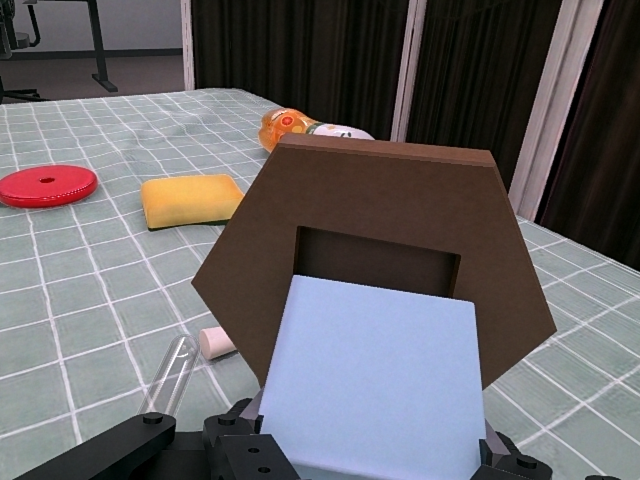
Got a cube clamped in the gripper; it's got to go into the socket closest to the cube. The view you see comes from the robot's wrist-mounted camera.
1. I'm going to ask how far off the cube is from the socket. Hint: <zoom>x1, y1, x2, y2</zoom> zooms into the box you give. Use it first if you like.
<zoom>190, 90, 580, 480</zoom>
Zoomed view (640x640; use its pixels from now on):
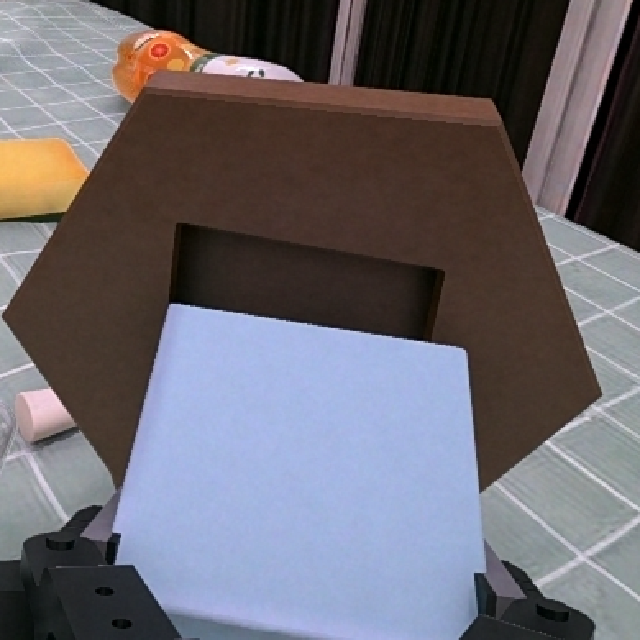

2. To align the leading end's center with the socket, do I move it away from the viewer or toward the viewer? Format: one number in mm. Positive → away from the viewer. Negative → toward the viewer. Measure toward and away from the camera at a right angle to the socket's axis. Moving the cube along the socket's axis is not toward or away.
-4.4

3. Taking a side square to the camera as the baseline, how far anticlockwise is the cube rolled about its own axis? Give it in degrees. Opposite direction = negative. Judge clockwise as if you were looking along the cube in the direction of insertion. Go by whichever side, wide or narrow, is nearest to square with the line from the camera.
0

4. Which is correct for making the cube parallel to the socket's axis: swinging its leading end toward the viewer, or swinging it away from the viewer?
Away

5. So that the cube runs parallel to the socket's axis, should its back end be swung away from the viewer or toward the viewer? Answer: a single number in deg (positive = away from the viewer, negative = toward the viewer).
-15

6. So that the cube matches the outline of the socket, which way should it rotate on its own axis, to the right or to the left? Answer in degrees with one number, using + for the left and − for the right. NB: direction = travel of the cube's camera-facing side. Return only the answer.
-1

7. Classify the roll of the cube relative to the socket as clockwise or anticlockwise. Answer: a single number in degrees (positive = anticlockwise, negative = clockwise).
1
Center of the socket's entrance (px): [289, 355]
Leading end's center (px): [299, 410]
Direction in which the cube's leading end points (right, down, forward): [0.16, -0.68, 0.72]
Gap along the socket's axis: 16.7 mm
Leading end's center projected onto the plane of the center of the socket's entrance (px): [303, 370]
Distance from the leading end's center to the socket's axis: 6.1 mm
